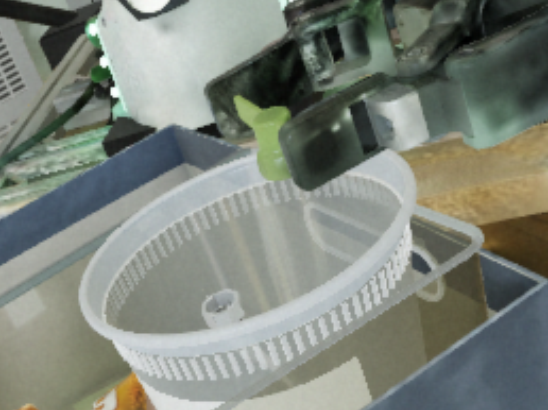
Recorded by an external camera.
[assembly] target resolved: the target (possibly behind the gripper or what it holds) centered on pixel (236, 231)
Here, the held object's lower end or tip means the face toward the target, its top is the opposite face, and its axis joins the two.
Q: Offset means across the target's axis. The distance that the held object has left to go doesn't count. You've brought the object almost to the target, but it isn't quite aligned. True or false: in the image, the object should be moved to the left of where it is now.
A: True

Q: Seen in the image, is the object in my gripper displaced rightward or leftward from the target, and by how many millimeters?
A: Rightward, 22.3 mm

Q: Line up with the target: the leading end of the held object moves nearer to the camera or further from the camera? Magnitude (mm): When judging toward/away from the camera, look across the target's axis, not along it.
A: 29.4 mm nearer

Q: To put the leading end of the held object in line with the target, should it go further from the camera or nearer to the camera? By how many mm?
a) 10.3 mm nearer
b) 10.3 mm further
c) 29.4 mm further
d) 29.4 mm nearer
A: d

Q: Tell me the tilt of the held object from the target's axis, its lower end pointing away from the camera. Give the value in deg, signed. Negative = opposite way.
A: +1.3

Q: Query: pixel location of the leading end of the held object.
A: [286, 171]

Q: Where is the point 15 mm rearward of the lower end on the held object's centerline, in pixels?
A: [274, 132]

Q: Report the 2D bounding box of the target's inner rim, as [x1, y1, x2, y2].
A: [86, 143, 404, 333]

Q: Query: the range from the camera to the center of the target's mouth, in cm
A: 32.9 cm

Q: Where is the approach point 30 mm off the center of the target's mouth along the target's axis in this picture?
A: [206, 151]

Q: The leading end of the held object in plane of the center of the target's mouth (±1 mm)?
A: yes

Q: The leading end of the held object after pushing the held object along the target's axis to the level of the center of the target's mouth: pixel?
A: [286, 171]

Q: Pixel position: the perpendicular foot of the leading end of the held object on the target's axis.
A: [236, 230]

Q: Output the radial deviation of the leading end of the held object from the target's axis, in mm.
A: 36.9
